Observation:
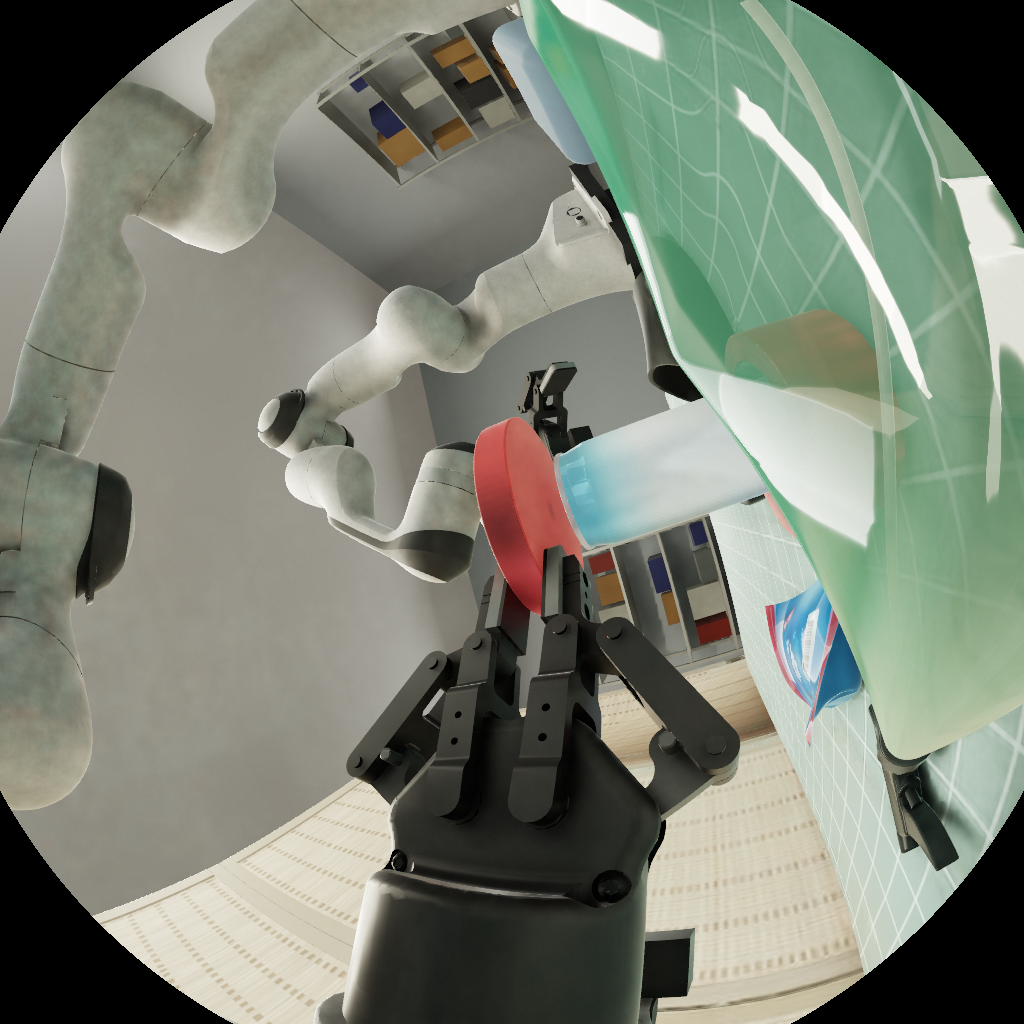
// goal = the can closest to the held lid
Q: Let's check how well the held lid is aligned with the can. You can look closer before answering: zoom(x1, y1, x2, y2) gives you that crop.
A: zoom(420, 390, 740, 710)
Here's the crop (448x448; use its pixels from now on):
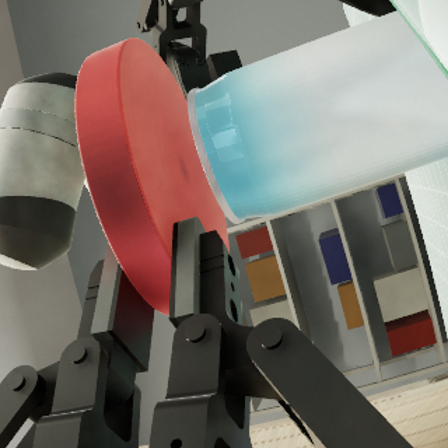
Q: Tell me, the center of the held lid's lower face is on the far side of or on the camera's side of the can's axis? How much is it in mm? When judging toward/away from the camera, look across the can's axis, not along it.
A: Unclear from this view: somewhere between 10.0 mm to the camera's side and 1.0 mm to the far side. A closer look or another angle would help.
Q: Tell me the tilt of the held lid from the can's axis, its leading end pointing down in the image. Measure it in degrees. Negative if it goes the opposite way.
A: 1.0
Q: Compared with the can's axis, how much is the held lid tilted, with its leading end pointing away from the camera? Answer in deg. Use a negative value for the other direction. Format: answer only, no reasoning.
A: 0.5
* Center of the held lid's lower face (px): (183, 168)
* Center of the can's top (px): (215, 156)
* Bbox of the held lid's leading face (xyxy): [119, 37, 230, 306]
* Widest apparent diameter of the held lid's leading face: 282 px
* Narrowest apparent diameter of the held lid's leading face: 74 px
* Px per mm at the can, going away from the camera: 0.6
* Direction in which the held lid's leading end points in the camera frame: [0.89, -0.30, -0.34]
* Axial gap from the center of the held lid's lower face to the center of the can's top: 10.9 mm
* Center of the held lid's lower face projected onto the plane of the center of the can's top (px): (213, 158)
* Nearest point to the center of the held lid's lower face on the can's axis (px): (186, 166)
